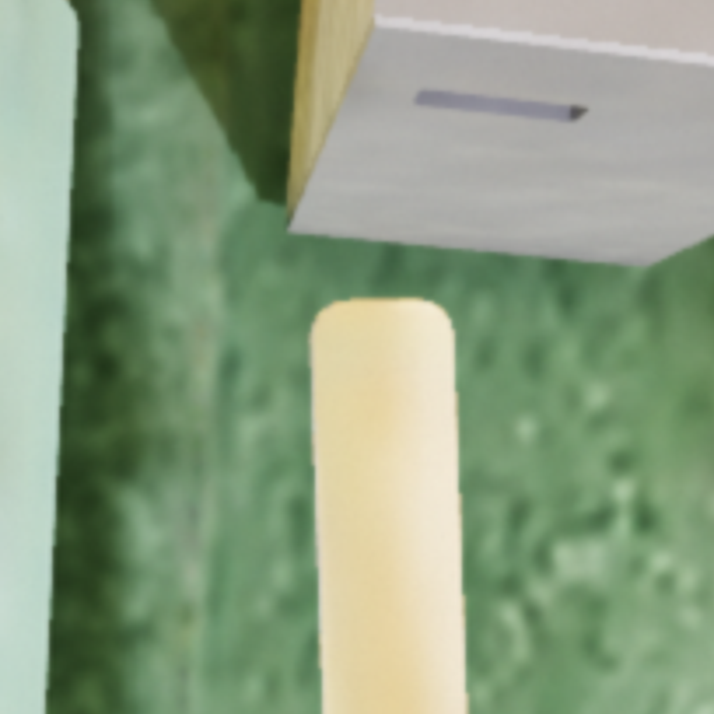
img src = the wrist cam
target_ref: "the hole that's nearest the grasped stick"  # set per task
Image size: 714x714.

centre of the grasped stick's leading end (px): (380, 301)
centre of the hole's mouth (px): (499, 106)
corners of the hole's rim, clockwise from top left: (420, 88), (590, 107), (574, 122), (411, 104)
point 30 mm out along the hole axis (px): (472, 491)
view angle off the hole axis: 74.5°
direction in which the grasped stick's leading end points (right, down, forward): [-0.03, -1.00, 0.00]
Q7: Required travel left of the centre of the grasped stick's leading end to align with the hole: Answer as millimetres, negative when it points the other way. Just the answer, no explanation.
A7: -8.0
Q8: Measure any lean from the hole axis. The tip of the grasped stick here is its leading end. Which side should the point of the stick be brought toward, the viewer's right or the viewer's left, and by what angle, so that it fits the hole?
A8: The viewer's right, 6.1°
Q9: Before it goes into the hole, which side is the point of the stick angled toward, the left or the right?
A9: It's angled toward the left.
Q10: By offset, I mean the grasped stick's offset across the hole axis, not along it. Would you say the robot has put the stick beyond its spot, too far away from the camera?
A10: No
